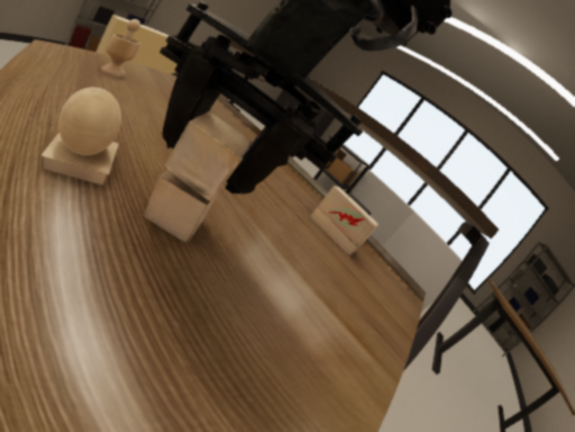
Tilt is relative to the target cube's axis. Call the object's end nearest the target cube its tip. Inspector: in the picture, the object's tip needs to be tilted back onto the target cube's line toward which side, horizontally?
Right
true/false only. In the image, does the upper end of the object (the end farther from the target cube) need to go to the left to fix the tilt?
true
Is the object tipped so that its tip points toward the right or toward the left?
Its tip points toward the left.
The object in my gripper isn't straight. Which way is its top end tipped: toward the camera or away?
Toward the camera.
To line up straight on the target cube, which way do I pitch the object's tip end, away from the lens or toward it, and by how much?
Toward the lens, 4°
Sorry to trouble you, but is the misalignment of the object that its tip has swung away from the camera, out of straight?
Yes
